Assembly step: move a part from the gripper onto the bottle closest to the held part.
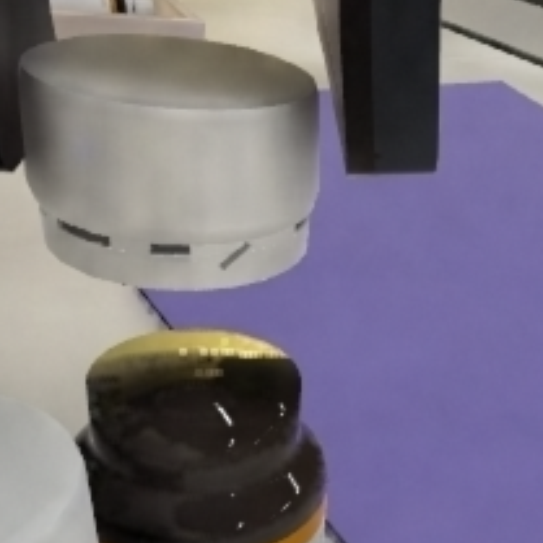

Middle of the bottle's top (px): (197, 377)
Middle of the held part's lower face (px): (180, 236)
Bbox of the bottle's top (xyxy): [85, 328, 301, 435]
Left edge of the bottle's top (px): (84, 378)
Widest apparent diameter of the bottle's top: 215 px
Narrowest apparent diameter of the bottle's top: 107 px
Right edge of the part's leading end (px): (307, 240)
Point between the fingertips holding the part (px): (183, 132)
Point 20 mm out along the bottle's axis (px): (191, 153)
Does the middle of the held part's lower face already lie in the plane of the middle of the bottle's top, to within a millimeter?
No
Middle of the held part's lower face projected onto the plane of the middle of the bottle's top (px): (185, 366)
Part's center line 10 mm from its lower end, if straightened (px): (177, 113)
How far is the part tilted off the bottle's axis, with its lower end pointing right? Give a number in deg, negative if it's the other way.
0
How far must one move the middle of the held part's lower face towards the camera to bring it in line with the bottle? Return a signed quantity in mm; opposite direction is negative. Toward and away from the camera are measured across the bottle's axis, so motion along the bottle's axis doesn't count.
2.0
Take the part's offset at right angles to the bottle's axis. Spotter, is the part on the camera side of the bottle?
No
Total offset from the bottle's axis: 2.2 mm
